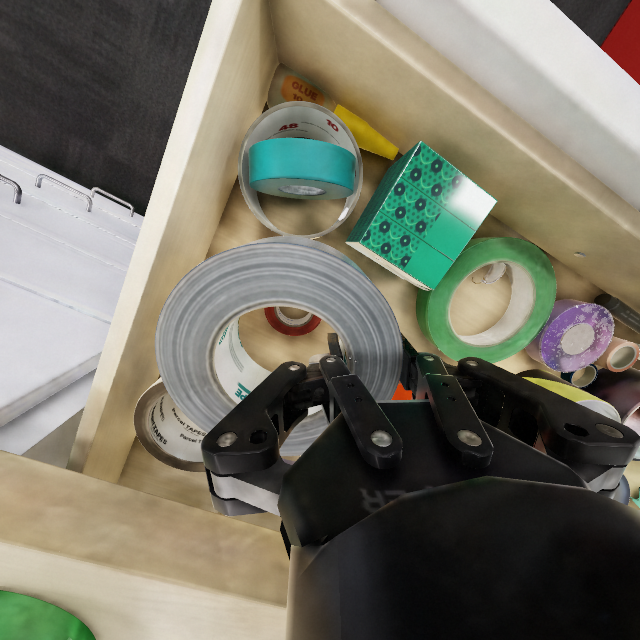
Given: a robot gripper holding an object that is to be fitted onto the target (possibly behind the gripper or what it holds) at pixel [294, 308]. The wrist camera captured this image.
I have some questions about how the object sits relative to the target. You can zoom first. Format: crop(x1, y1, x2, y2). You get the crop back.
crop(150, 190, 420, 460)
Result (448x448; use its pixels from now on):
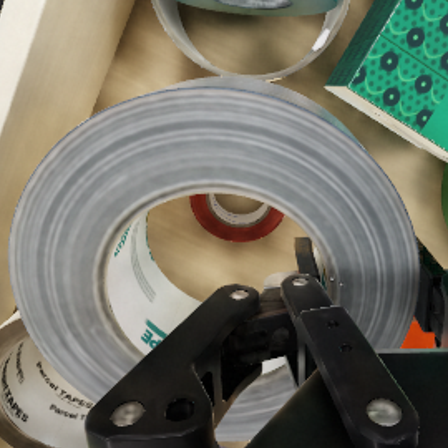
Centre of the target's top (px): (239, 197)
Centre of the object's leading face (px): (231, 237)
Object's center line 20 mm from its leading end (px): (226, 258)
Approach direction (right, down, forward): [-0.05, -0.31, 0.95]
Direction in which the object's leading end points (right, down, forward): [-0.01, -0.38, 0.93]

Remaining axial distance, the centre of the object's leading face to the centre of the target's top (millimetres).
Unclear from this far: about 33 to 56 mm. A closer look would help.
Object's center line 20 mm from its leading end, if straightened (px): (228, 255)
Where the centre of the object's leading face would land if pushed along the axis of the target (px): (236, 212)

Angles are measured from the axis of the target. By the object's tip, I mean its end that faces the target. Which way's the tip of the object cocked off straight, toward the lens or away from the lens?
Toward

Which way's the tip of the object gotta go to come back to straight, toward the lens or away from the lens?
Away

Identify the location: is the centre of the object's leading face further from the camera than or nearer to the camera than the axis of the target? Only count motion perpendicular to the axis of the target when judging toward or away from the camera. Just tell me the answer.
Further

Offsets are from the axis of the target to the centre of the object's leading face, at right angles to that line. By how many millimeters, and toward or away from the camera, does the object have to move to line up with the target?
8.6 mm toward the camera.
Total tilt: 5°
